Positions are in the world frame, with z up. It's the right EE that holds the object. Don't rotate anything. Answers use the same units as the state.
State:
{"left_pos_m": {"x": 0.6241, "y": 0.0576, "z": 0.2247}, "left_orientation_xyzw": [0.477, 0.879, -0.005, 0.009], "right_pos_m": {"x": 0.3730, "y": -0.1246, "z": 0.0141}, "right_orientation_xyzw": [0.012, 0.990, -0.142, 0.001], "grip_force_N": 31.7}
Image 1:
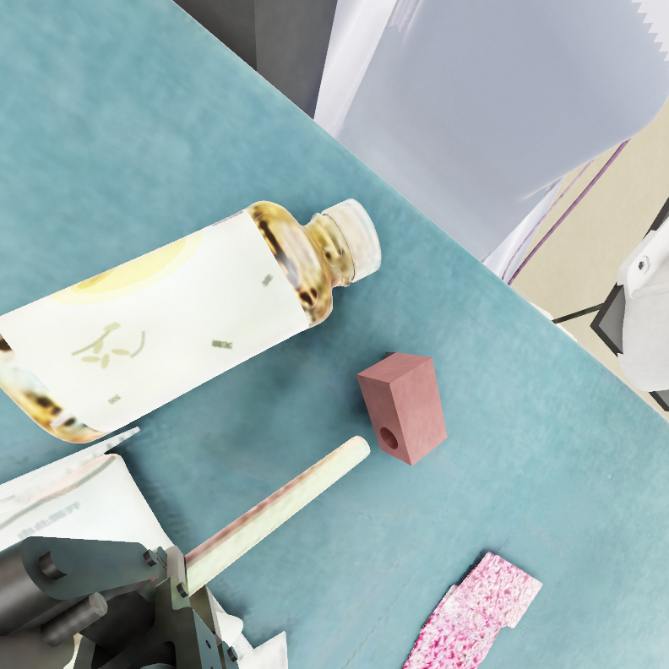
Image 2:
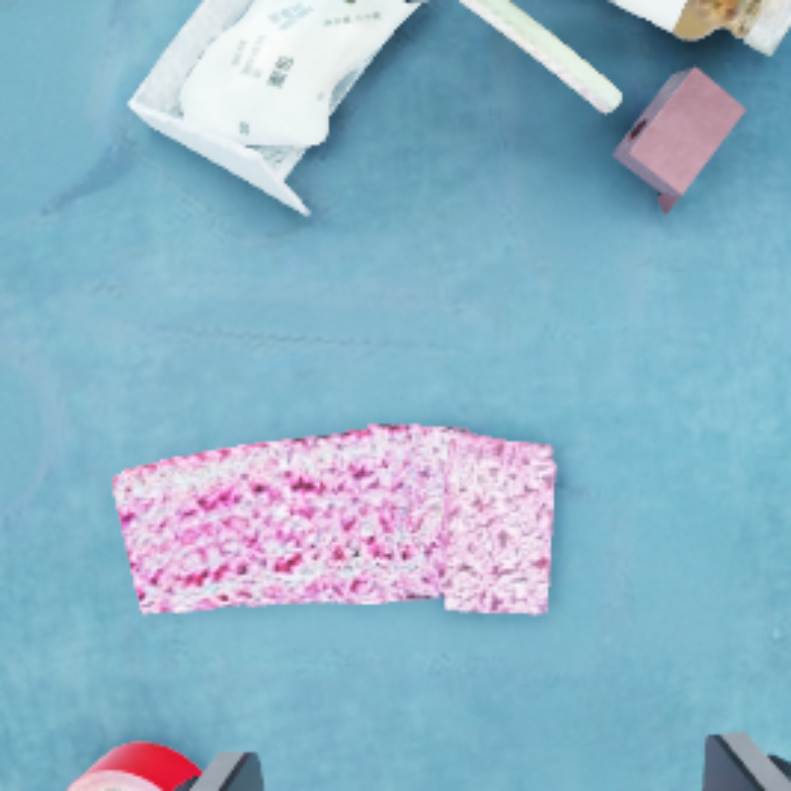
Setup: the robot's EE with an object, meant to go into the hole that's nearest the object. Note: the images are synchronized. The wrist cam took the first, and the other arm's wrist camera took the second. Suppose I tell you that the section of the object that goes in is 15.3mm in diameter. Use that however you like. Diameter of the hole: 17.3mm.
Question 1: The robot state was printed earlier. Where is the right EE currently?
{"x": 0.3730, "y": -0.1246, "z": 0.0141}
